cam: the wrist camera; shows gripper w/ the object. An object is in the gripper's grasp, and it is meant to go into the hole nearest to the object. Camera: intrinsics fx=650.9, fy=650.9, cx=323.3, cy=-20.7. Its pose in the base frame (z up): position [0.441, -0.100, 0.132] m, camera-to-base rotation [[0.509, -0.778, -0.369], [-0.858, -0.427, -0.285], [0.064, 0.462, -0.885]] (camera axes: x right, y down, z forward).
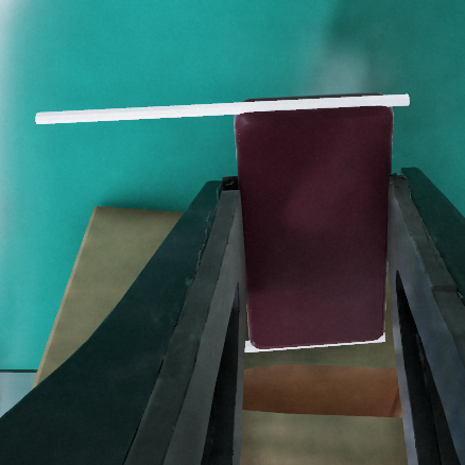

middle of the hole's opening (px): (276, 387)
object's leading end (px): (244, 349)
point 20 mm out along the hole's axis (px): (290, 310)
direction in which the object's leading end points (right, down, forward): [0.02, 0.95, 0.31]
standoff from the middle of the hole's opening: 12 mm
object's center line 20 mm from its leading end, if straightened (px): (257, 262)
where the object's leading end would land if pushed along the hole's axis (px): (238, 393)
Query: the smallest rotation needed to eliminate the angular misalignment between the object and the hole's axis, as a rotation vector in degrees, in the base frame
[4, -9, -9]
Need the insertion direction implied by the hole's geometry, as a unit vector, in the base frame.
[-0.93, -0.38, 0.00]
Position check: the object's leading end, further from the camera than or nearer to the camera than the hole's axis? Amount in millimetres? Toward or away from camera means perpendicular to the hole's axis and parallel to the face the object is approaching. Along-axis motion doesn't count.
2 mm nearer
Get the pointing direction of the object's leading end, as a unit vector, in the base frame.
[-0.85, -0.51, 0.17]
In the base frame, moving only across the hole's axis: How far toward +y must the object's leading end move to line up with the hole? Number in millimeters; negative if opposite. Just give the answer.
-6
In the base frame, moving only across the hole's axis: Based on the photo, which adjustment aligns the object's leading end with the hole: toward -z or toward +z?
-z
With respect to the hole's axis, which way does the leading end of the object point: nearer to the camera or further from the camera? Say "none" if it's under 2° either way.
nearer
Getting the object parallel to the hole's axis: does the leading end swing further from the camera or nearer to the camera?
further
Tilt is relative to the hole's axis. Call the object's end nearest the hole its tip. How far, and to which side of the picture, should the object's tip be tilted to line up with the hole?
10° to the left
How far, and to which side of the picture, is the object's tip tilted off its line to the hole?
10° to the right
